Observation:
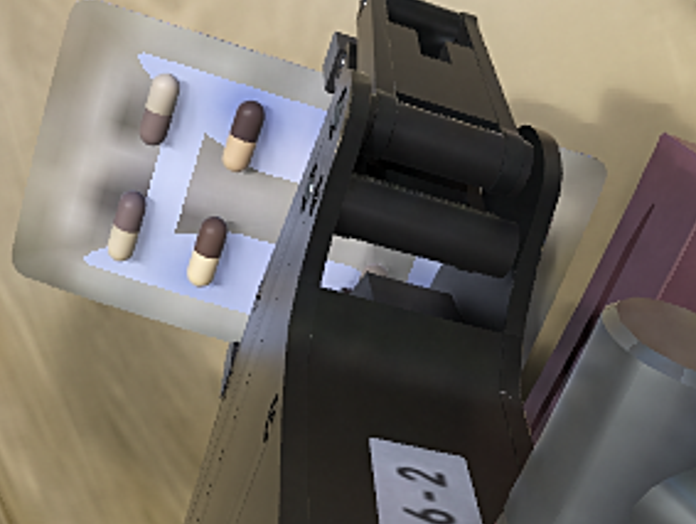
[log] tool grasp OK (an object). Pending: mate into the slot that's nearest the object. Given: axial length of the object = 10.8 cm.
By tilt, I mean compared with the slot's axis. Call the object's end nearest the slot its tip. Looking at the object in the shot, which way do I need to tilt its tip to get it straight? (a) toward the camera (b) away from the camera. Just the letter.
b
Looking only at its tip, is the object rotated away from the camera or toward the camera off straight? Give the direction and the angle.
Toward the camera, 7°
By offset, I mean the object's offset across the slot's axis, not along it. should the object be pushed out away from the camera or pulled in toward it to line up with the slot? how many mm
pulled in toward the camera, 9.6 mm
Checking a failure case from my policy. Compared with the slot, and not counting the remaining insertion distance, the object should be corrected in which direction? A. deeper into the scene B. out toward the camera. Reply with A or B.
B
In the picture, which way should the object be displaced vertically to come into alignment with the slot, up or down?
Down
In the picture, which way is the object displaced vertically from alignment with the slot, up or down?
Up
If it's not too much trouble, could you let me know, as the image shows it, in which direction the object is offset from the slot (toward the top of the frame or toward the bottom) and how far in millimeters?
Toward the top of the frame, 6.9 mm
